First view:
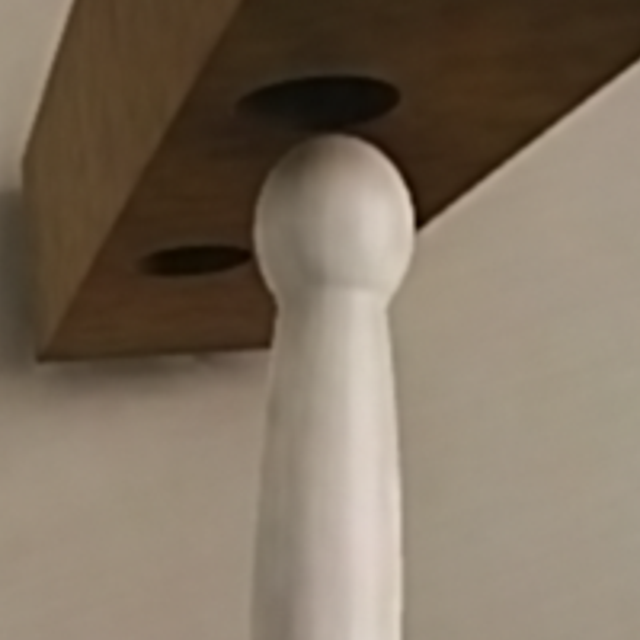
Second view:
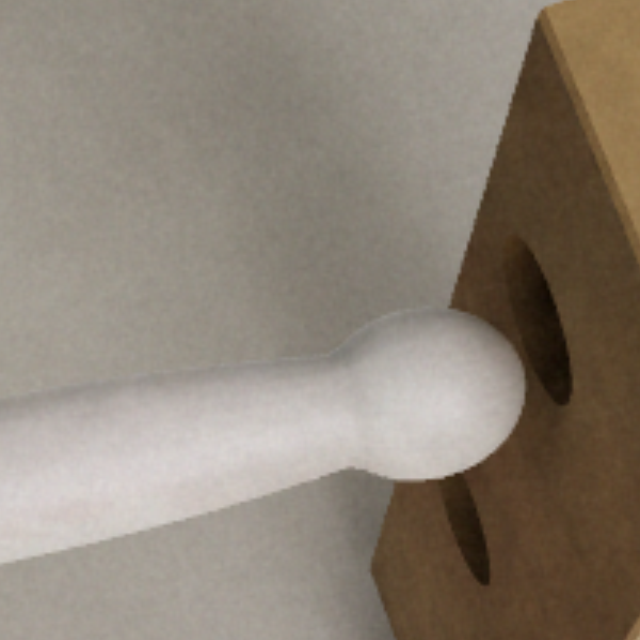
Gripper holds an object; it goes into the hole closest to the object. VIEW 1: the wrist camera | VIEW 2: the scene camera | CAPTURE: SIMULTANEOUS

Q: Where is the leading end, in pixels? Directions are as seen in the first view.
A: (335, 137)

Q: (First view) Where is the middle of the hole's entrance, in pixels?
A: (316, 105)

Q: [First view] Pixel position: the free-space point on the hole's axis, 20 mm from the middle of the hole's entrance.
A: (338, 310)

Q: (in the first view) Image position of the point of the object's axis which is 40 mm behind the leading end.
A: (325, 550)

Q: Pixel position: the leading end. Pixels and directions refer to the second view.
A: (523, 373)

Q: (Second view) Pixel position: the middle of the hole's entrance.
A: (536, 319)

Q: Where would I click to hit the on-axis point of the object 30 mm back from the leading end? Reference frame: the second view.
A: (193, 440)

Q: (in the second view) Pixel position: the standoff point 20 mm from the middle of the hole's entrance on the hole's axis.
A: (323, 387)

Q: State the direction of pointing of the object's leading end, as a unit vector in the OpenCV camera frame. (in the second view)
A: [0.97, -0.19, 0.15]

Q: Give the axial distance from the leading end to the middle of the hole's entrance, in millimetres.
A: 1.8 mm

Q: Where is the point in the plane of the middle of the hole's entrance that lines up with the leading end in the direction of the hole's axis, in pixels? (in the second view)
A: (542, 366)

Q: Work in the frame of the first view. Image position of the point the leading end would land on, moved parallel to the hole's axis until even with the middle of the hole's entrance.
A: (333, 120)

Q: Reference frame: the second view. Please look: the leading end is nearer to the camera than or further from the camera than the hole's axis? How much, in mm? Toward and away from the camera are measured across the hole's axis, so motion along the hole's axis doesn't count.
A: Further, 3.4 mm

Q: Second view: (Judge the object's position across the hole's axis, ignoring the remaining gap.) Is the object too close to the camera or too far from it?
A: Too far

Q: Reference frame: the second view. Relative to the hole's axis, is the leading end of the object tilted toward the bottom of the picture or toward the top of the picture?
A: Down

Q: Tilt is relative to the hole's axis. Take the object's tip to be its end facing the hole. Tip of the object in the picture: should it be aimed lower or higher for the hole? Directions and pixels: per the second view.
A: higher

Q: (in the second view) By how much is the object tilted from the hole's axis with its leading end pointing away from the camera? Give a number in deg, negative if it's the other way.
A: -4

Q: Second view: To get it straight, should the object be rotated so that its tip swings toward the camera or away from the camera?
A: Away from the camera

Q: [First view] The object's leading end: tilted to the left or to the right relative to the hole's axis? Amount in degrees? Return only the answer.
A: Right, 7 degrees

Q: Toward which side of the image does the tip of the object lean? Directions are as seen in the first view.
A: Right
